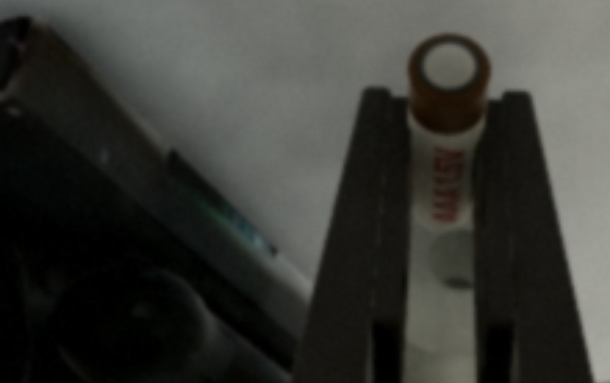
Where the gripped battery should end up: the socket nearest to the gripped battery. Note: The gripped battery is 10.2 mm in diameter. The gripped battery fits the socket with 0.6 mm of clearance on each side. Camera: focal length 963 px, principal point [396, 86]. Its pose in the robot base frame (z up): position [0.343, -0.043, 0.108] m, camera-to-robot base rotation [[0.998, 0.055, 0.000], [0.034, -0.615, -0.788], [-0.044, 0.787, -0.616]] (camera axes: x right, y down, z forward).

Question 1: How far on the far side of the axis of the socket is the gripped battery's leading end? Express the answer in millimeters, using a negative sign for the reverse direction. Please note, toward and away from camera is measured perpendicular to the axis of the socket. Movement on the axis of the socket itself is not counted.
3.4

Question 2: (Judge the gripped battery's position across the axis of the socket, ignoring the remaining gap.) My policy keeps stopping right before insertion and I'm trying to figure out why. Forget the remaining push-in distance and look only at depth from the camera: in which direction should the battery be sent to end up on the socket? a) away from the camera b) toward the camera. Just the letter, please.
b

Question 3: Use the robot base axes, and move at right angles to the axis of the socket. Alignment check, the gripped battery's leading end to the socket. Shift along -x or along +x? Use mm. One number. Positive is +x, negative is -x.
3.8

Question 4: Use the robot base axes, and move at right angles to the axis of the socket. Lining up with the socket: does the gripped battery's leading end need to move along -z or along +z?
+z

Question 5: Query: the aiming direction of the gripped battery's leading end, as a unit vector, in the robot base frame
[0.05, -0.99, -0.15]

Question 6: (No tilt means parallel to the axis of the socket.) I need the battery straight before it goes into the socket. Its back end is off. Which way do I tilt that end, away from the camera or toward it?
Away from the camera.

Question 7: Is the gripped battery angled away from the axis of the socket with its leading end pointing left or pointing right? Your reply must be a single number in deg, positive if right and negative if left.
0

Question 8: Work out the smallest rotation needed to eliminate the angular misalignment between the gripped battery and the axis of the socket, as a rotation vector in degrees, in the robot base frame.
[-9, 0, -1]

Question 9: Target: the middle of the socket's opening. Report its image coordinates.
[461, 258]

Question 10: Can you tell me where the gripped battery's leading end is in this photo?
[441, 202]

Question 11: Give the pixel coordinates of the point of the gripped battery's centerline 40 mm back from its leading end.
[448, 78]

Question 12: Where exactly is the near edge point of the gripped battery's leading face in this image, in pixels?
[438, 232]

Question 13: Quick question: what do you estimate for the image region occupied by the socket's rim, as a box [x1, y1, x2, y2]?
[427, 229, 495, 289]

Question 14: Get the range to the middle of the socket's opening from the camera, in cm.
16.4 cm

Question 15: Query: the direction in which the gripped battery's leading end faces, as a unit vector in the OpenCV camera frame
[0.02, 0.49, 0.87]

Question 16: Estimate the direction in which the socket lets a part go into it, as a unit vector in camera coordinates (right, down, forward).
[-0.01, 0.62, 0.79]

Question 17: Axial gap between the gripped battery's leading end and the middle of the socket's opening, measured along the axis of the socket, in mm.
11.6 mm

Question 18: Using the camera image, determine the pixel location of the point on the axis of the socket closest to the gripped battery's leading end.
[465, 223]

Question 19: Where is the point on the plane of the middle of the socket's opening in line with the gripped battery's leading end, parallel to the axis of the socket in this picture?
[438, 238]
